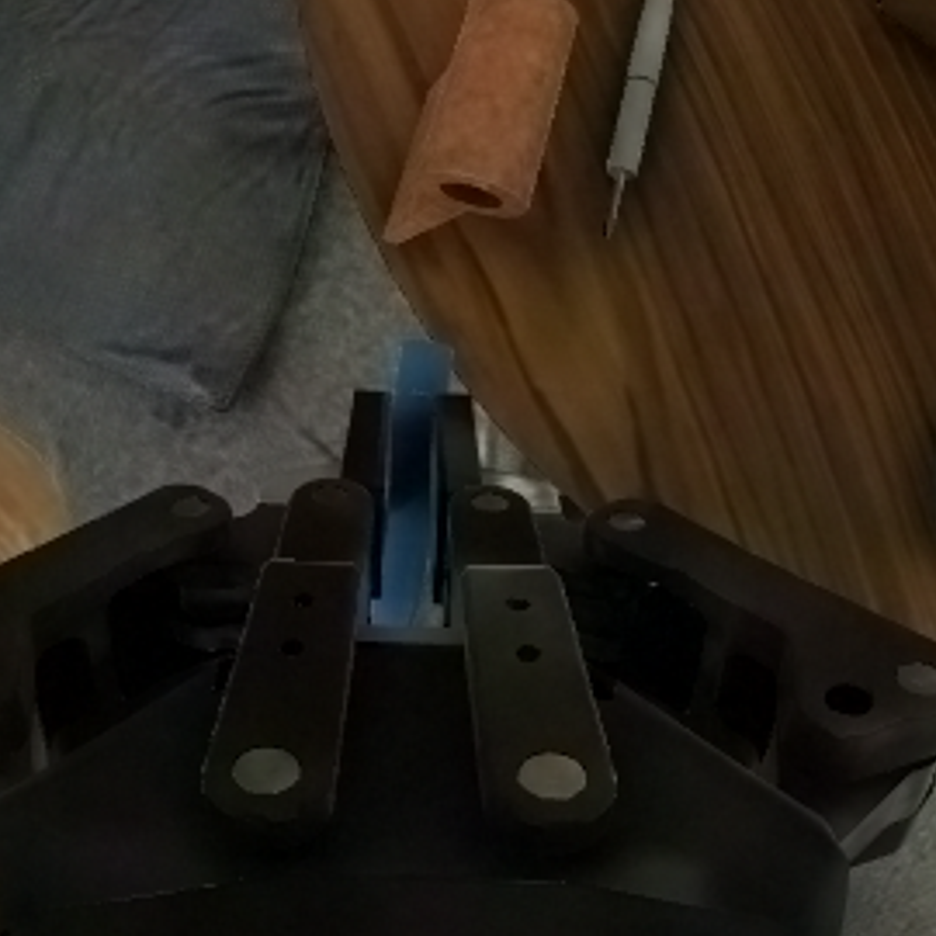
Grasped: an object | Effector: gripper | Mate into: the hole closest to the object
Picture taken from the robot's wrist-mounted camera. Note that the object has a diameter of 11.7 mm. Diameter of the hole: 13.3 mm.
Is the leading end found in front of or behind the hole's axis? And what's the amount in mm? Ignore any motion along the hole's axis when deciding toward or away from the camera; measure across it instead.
Unclear from this view: probably between 3.0 mm in front and 8.0 mm behind. I'd look again from closer, or from another side.

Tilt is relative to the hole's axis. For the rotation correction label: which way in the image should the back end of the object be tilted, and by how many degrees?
Left, 9°

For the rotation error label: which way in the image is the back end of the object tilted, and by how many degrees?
Right, 9°

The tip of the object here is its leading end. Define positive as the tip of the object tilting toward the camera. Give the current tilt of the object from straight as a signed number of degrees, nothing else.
-5

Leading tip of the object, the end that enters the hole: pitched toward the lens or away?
Away
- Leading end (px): x=426, y=346
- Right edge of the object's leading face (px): x=453, y=349
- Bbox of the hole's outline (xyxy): [439, 182, 502, 208]
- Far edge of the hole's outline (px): x=468, y=204
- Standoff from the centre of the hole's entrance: 31.9 mm
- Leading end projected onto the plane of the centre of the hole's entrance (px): x=470, y=195
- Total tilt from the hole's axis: 10 degrees
